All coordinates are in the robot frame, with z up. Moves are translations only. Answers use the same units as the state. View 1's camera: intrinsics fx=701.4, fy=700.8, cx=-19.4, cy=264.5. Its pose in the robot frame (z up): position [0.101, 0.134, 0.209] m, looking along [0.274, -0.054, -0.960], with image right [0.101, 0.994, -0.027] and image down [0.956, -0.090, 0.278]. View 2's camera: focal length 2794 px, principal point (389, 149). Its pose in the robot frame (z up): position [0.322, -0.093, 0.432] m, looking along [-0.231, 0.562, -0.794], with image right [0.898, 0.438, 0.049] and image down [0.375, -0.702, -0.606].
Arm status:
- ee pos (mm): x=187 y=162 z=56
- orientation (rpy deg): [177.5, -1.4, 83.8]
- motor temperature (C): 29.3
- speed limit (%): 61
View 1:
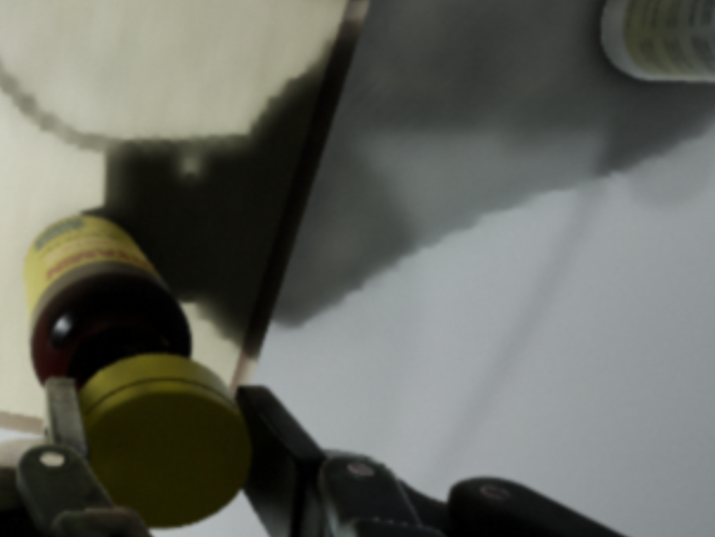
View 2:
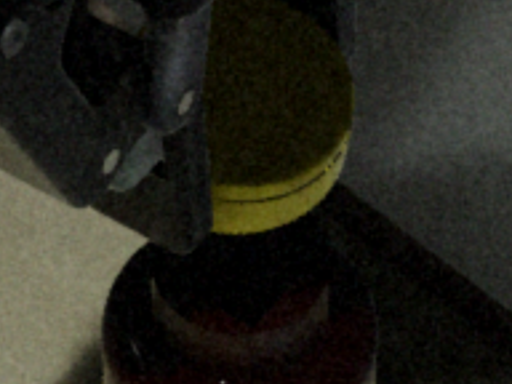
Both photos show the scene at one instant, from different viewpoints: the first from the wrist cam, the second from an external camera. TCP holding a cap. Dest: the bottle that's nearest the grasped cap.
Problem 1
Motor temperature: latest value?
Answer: 29.3 C
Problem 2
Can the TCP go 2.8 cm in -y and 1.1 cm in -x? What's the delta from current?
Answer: x=-11 y=-28 z=0
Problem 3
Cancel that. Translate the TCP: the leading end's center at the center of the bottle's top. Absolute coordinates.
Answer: x=190 y=160 z=23
